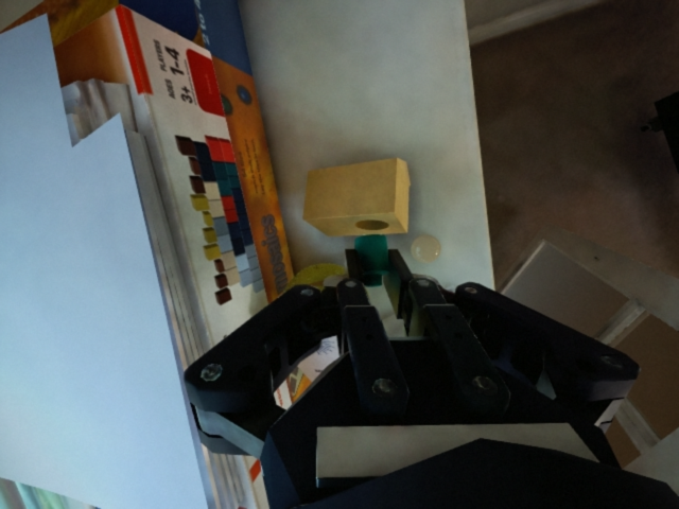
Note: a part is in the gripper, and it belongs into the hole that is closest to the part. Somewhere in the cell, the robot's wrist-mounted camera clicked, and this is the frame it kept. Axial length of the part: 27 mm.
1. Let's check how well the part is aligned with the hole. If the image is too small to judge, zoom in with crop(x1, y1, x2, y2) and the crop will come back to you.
crop(310, 200, 420, 310)
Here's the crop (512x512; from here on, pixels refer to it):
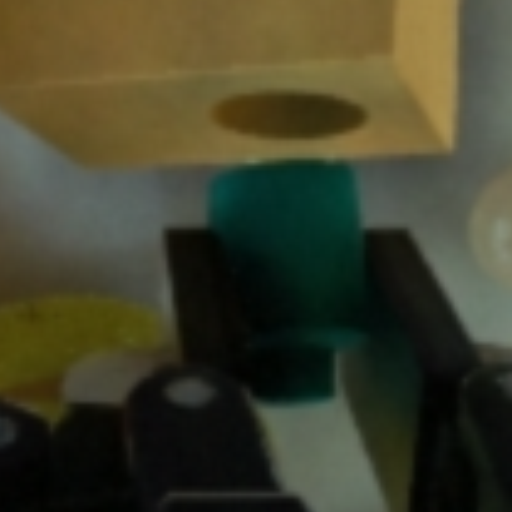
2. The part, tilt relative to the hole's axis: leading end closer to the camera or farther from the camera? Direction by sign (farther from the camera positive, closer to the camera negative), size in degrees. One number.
-1
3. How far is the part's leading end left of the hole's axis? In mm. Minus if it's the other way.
+0.4
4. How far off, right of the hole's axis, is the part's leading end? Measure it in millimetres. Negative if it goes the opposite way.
-0.4
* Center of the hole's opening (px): (287, 116)
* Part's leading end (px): (281, 176)
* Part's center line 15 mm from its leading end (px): (286, 298)
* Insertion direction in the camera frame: [0.08, -0.97, 0.22]
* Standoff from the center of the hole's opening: 9.7 mm
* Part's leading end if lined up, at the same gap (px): (283, 190)
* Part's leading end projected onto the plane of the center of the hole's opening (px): (285, 100)
